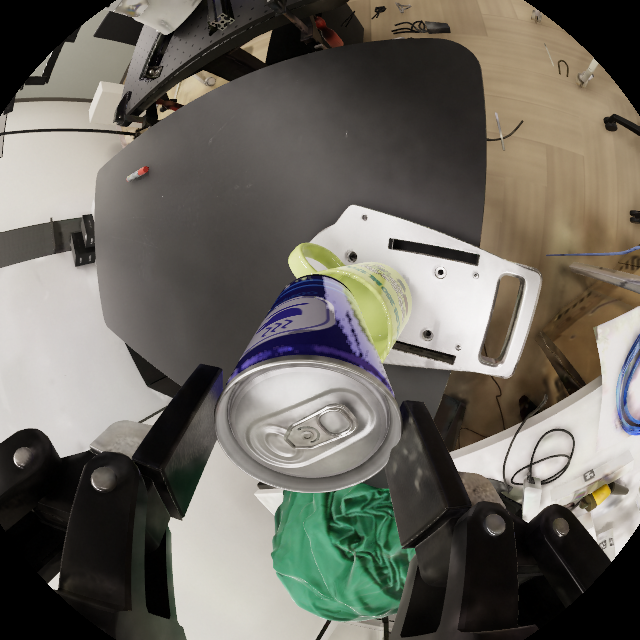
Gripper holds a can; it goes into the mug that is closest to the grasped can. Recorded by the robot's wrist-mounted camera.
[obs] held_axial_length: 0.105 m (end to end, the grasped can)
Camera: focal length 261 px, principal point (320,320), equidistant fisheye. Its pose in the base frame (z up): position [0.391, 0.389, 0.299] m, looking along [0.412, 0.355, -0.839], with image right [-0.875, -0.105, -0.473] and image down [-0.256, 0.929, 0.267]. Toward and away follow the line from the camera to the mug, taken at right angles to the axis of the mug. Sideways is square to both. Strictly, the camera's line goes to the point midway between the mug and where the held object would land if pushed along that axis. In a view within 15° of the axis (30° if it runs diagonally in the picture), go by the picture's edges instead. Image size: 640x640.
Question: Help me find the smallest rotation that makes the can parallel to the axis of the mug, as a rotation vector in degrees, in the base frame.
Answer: [-1, 28, 0]

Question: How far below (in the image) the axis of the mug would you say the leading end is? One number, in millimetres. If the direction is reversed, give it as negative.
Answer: -14

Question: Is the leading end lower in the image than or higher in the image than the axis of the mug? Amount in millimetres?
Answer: Higher, 14 mm

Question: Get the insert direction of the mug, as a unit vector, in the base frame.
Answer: [0.00, 0.00, -1.00]

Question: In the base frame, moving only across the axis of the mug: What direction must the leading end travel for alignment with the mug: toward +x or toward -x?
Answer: -x

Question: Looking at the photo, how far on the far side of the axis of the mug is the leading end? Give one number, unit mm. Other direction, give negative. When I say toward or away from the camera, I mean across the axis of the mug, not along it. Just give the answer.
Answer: -10

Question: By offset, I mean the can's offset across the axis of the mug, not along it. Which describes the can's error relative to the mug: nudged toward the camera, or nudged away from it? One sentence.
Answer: It's nudged toward the camera.

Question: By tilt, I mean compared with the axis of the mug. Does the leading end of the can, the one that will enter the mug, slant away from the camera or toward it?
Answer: away

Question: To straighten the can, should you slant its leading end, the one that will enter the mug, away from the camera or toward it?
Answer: toward

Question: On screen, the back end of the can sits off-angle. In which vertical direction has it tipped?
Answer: Down

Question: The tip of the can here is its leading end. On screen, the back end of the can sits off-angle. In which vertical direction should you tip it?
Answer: Up
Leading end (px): (316,315)
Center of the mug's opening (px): (334,328)
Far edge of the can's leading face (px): (285,339)
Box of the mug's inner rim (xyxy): [289, 273, 387, 377]
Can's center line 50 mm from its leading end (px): (313,351)
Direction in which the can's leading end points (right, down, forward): [0.01, -0.34, 0.94]
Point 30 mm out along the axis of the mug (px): (314,342)
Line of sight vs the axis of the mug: 31.2 deg
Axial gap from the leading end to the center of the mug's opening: 27 mm
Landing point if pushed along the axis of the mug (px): (335,305)
